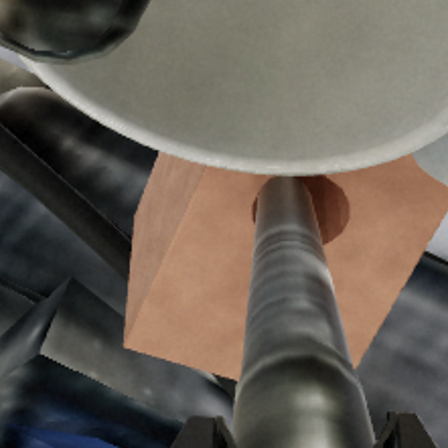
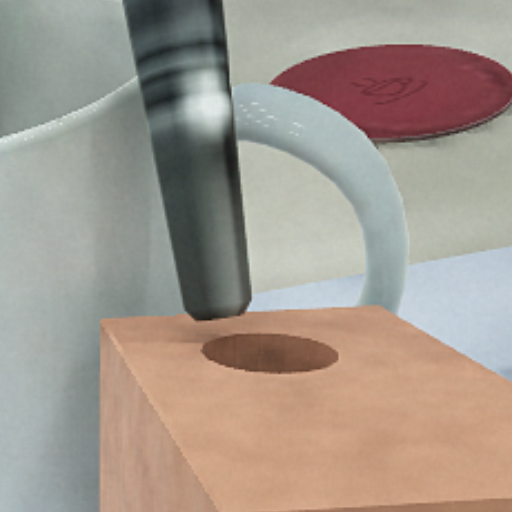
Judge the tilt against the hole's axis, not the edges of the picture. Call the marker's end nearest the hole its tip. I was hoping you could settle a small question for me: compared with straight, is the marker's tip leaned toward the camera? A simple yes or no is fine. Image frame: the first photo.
No
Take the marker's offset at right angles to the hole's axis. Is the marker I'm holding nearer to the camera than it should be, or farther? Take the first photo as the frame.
It's nearer than it should be.
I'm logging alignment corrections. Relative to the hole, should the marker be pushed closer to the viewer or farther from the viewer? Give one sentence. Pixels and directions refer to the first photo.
It should be pushed farther from the viewer.
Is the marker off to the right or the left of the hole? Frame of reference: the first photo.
It's off to the left.
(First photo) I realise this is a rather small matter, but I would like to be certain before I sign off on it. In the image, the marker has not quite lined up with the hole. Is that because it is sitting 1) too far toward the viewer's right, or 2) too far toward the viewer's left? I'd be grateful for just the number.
2
